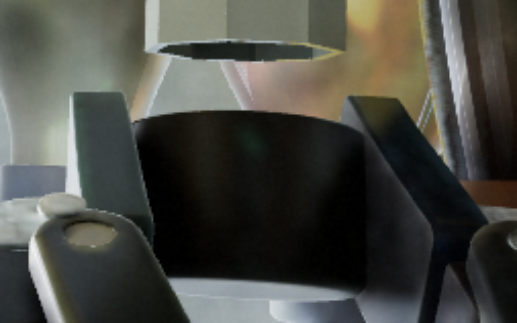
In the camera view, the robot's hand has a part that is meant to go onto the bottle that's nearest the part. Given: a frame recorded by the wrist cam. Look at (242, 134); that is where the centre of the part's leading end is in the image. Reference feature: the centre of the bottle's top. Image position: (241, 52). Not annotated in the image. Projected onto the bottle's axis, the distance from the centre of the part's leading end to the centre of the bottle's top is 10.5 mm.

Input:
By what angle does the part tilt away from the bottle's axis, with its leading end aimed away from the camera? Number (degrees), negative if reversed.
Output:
9
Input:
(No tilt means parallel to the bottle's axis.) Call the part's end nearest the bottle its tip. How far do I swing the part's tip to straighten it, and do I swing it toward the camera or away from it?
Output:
9°, toward the camera
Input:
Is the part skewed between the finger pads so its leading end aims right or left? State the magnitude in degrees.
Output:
right, 2°
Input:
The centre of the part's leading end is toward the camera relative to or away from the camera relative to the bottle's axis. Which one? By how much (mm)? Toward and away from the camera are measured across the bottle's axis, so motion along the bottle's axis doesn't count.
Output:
Unclear from this view: probably between 5.0 mm toward and 7.0 mm away. A closer look or another angle would help.
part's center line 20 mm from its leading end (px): (239, 291)
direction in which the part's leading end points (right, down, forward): [0.07, -0.97, 0.24]
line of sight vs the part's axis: 79°
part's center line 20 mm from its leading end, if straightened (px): (240, 291)
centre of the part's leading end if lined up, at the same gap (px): (240, 133)
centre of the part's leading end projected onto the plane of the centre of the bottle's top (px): (243, 53)
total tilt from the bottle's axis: 9°
